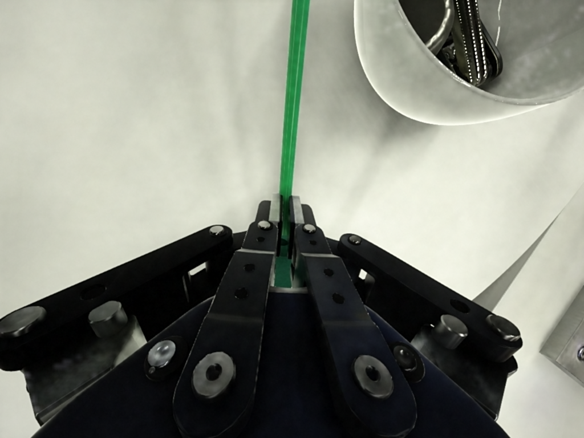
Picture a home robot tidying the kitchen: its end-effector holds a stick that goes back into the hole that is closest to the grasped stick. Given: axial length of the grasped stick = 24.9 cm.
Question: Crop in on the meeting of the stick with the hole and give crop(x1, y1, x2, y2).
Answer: crop(230, 180, 330, 280)
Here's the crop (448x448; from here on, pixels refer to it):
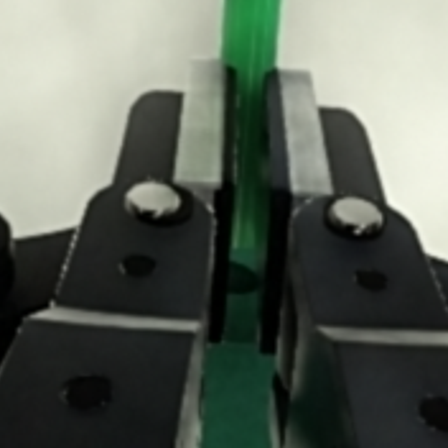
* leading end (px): x=235, y=236
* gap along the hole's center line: 6.5 mm
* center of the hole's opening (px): x=227, y=276
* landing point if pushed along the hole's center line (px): x=226, y=274
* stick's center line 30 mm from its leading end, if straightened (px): x=281, y=43
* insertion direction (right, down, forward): [-0.23, 0.90, 0.38]
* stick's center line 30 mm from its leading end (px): x=252, y=37
